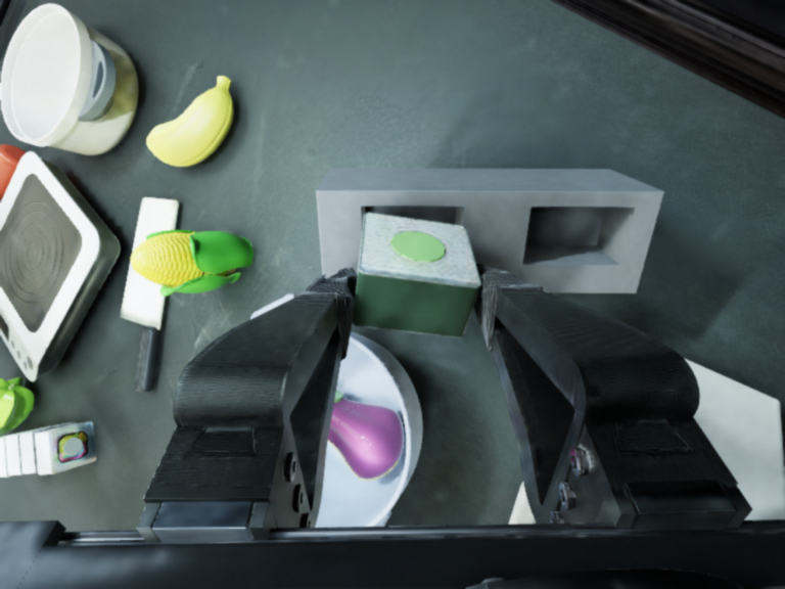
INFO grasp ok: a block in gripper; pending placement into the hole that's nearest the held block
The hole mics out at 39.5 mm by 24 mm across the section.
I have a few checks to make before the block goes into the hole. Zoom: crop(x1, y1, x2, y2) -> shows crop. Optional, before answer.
crop(340, 180, 540, 380)
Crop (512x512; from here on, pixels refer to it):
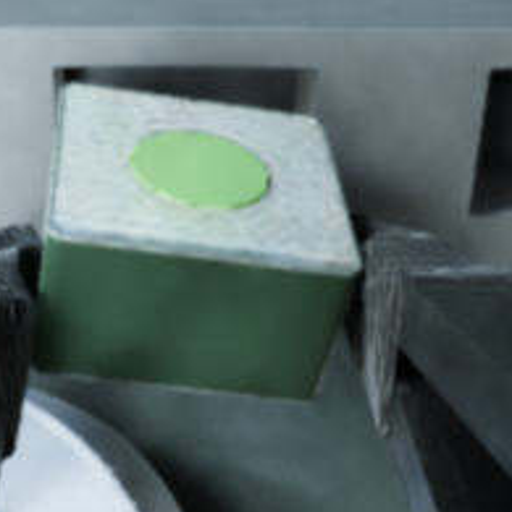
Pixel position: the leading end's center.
[180, 162]
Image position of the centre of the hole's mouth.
[183, 142]
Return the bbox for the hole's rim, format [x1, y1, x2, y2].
[52, 65, 318, 215]
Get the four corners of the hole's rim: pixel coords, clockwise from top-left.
[52, 65], [318, 66], [306, 215], [57, 214]
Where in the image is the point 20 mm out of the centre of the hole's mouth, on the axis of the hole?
[188, 189]
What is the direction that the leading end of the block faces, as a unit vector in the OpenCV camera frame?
[0.00, -0.61, 0.79]
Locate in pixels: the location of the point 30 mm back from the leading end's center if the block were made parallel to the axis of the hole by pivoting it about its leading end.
[187, 243]
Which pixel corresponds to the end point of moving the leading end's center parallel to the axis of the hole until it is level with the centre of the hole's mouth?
[178, 145]
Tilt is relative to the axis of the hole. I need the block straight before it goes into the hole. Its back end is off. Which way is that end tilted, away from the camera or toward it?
Away from the camera.
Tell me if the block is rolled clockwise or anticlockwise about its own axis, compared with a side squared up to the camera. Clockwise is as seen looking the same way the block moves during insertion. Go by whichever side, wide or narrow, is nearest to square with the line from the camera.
clockwise
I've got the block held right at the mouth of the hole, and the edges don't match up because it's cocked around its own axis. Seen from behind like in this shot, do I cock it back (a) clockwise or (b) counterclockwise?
b
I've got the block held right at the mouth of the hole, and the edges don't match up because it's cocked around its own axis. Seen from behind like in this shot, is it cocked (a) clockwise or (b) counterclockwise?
a
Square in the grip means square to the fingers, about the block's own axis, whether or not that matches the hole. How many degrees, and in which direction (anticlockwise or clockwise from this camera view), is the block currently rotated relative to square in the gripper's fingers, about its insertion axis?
9.3°, clockwise
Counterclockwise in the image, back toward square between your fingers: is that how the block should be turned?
Yes
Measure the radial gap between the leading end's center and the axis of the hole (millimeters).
0.8 mm
